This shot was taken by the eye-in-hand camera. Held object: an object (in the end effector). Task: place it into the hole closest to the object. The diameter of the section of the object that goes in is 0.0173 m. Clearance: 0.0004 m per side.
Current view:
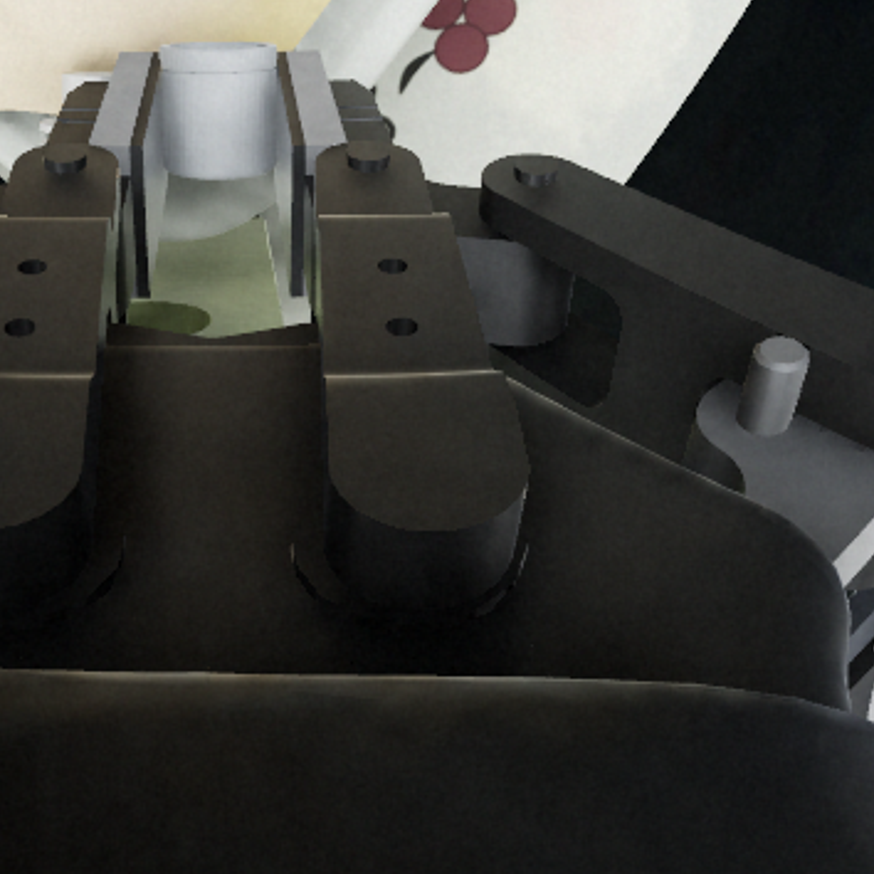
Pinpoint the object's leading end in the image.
(219, 170)
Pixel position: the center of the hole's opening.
(150, 319)
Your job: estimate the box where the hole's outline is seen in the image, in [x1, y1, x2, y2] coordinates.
[88, 301, 211, 339]
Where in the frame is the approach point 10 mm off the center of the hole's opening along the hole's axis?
(148, 257)
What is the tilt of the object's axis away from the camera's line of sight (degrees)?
79
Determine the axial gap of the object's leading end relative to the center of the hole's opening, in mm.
23
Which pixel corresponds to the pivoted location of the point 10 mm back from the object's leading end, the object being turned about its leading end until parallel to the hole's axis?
(219, 104)
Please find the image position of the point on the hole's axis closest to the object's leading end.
(147, 174)
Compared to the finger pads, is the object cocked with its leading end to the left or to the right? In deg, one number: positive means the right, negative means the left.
0
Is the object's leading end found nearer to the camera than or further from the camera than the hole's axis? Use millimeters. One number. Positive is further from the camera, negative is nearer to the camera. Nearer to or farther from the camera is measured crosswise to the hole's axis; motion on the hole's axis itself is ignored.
3
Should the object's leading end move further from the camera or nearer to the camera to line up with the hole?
nearer
